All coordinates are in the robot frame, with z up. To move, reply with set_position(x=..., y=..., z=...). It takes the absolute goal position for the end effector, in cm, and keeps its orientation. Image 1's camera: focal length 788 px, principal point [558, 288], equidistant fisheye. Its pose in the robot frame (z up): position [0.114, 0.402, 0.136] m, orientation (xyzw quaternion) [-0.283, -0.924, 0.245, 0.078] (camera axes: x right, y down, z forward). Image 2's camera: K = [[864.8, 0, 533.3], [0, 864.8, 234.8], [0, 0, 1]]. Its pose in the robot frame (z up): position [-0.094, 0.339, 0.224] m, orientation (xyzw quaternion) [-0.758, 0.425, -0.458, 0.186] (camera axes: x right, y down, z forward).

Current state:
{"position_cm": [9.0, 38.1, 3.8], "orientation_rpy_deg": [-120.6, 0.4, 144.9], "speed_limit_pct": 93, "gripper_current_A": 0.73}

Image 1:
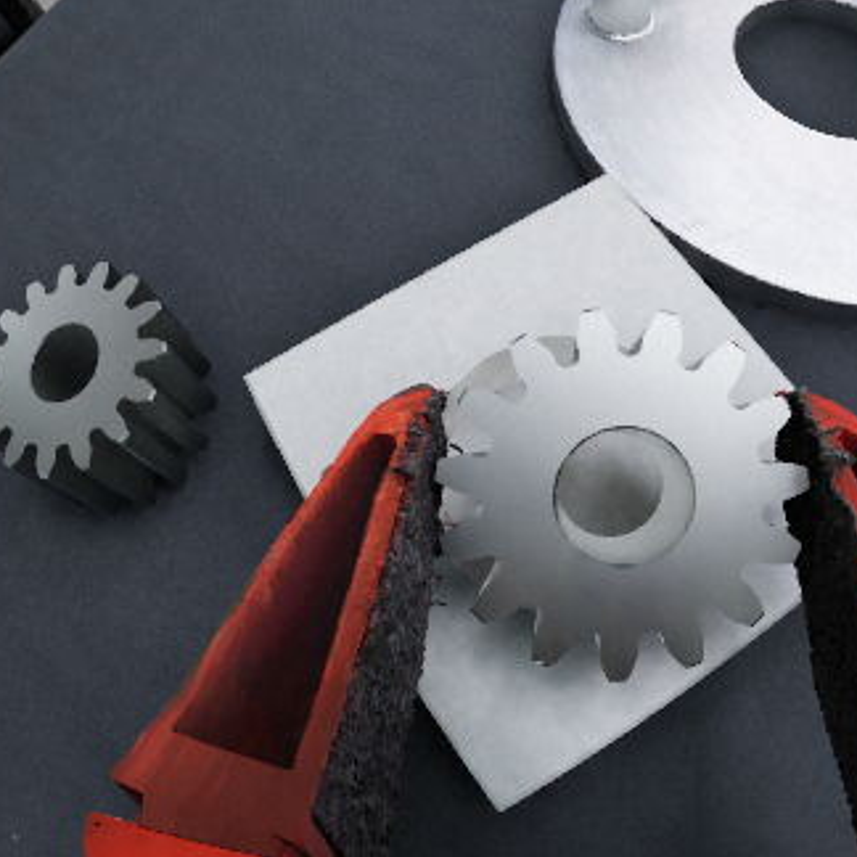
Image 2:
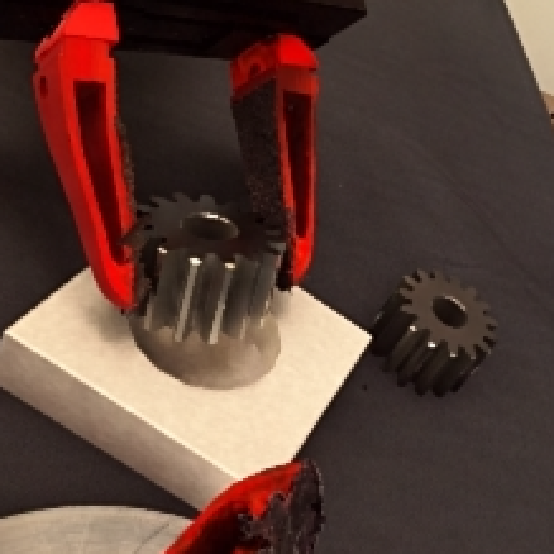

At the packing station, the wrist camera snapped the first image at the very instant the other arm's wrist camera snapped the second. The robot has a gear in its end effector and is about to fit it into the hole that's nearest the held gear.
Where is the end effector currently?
[9.0, 38.1, 3.8]
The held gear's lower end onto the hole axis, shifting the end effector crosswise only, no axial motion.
set_position(x=9.2, y=37.4, z=3.8)
